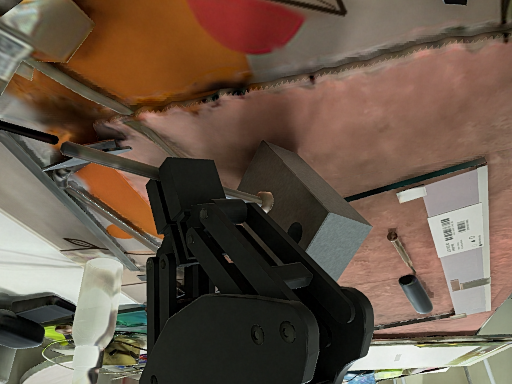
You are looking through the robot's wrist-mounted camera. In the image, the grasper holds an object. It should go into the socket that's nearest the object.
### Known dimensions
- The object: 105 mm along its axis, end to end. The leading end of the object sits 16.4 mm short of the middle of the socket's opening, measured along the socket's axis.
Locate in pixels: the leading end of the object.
(268, 203)
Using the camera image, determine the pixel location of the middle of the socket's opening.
(294, 234)
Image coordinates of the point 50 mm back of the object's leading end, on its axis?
(148, 169)
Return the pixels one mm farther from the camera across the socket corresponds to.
1.4
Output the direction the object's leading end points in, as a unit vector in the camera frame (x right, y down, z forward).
[0.83, 0.25, 0.51]
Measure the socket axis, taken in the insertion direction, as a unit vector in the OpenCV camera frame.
[0.83, 0.28, 0.48]
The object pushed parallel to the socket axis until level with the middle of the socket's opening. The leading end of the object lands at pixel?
(300, 214)
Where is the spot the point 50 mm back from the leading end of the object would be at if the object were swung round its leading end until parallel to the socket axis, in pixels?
(148, 165)
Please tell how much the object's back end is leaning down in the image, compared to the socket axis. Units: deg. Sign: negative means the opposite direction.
2
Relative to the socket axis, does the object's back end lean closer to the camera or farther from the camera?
closer
